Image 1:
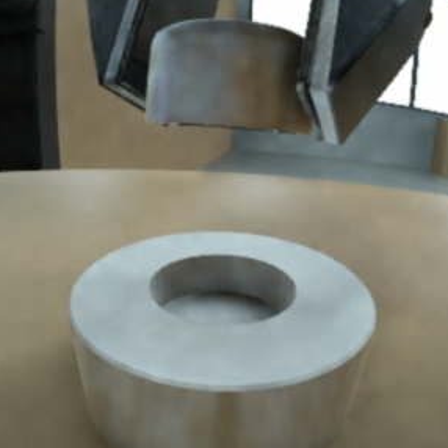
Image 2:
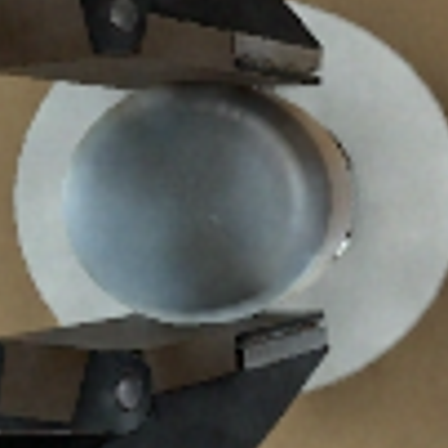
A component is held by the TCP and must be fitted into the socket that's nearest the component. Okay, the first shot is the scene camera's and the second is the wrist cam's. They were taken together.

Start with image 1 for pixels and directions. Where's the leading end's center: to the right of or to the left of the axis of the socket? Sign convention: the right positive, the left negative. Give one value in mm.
-0.1
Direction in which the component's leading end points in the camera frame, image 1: [-0.08, 0.93, 0.37]
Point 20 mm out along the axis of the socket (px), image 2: (239, 200)
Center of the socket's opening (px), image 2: (254, 198)
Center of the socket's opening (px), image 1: (222, 284)

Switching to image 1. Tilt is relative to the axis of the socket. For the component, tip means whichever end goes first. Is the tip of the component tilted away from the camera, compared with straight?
No

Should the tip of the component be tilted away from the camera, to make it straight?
Yes
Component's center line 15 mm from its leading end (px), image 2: (201, 201)
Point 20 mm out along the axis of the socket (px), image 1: (225, 198)
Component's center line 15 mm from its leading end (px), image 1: (234, 53)
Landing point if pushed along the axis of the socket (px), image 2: (259, 197)
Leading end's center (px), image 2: (232, 200)
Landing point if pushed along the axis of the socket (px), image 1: (222, 285)
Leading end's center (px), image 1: (228, 127)

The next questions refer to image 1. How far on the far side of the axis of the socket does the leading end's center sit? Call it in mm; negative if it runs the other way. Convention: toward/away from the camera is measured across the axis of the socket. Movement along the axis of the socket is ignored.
-0.8

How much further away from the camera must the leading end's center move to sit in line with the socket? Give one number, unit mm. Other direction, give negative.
+0.8
